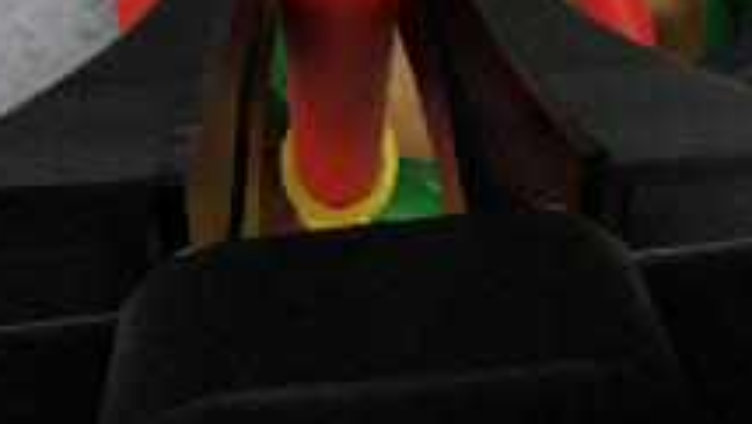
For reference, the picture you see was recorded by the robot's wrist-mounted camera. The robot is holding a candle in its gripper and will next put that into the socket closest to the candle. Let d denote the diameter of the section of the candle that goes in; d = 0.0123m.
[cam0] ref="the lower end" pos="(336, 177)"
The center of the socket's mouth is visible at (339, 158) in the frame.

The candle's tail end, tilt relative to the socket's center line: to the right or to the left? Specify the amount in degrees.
0°
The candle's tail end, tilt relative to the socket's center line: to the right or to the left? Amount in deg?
0°
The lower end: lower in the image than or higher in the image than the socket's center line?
Lower
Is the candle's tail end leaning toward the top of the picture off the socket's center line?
Yes
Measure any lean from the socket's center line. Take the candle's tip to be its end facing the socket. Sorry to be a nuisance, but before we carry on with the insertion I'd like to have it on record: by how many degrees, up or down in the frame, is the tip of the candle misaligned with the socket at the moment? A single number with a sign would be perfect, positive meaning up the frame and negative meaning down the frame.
-12°
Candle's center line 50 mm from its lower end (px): (339, 51)
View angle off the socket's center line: 8°
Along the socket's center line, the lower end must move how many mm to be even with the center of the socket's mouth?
Can't tell exactly from nearly end-on: roughly 0 to 17 mm. A side view would help.
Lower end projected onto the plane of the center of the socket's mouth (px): (336, 185)
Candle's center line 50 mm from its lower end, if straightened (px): (338, 126)
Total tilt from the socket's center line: 12°
